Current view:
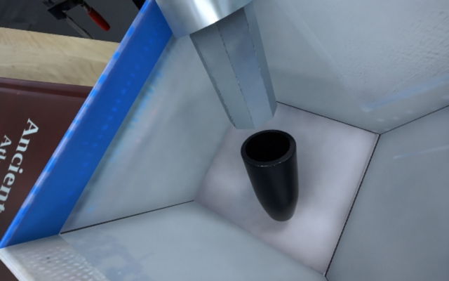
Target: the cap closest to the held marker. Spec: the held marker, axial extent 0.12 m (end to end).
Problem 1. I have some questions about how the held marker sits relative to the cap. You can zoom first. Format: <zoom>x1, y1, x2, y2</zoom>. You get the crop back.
<zoom>130, 0, 380, 250</zoom>
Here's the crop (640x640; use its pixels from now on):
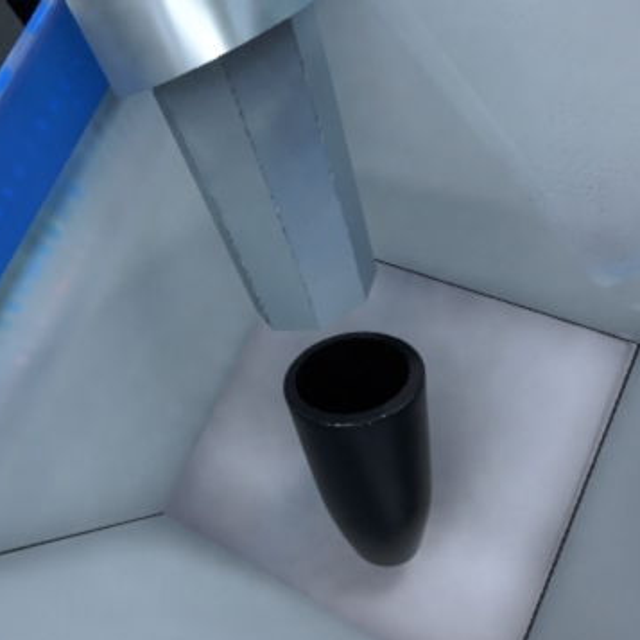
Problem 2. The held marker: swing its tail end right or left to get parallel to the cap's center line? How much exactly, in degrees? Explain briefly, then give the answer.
Leading end at (313, 290)
20 mm back along its center line: (259, 140)
If it were straight, that would be at (275, 129)
The difference has a component of 17.2 px left
At about 9.71 px/mm, that's 17.2 / 9.71 = 1.8 mm
Its tail end leans asin(1.8 / 20) = 5° that way, so its leading end points right
Answer: 5 degrees right
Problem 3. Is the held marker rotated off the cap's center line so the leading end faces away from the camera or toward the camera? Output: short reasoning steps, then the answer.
Leading end at (313, 290)
20 mm back along its center line: (259, 140)
If it were straight, that would be at (275, 129)
The difference has a component of 3.2 px toward the camera
At about 2.14 px/mm, that's 3.2 / 2.14 = 1.5 mm
Its tail end leans asin(1.5 / 20) = 4° that way, so its leading end points away from the camera
Answer: Away
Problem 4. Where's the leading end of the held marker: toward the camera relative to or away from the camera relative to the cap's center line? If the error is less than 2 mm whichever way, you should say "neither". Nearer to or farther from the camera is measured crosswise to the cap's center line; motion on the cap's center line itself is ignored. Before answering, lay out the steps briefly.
Leading end at (313, 290), cap at (349, 372)
Gap along the axis ≈ 17.8 mm
Pushed straight in, it lands at (337, 387)
Its miss has a component of 12.2 px toward the camera
Scale that way ≈ 4.29 px/mm
Offset = 12.2 / 4.29 = 2.8 mm
Answer: Toward
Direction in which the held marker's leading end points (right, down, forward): [0.38, 0.69, 0.62]
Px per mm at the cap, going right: 6.5
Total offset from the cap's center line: 3.7 mm
